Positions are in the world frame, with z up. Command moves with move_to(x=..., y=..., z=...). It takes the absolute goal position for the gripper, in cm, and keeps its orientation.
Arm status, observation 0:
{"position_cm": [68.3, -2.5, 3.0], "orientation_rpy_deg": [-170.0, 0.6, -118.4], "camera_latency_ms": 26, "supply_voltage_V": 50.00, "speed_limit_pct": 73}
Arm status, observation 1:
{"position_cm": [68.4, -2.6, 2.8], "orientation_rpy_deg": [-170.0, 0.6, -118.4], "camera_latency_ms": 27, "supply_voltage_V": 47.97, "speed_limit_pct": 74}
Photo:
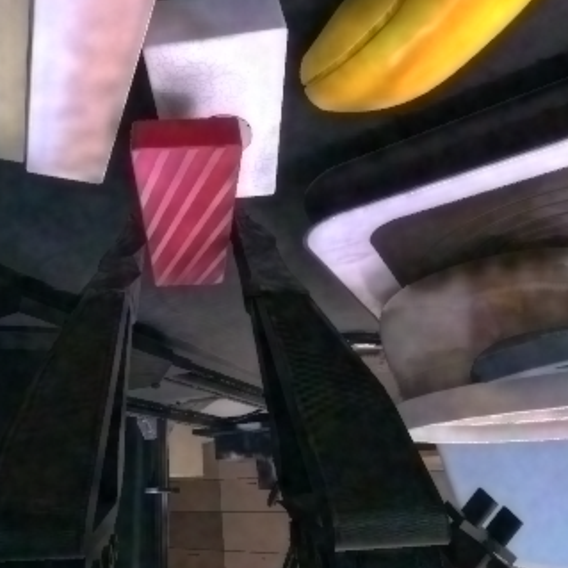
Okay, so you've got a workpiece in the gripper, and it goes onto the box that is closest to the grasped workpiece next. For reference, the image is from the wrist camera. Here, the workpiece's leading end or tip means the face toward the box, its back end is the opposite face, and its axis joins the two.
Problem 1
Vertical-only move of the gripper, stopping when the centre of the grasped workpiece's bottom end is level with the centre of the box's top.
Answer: move_to(x=68.4, y=-2.6, z=1.0)
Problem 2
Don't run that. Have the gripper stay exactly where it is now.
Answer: move_to(x=68.4, y=-2.6, z=2.8)
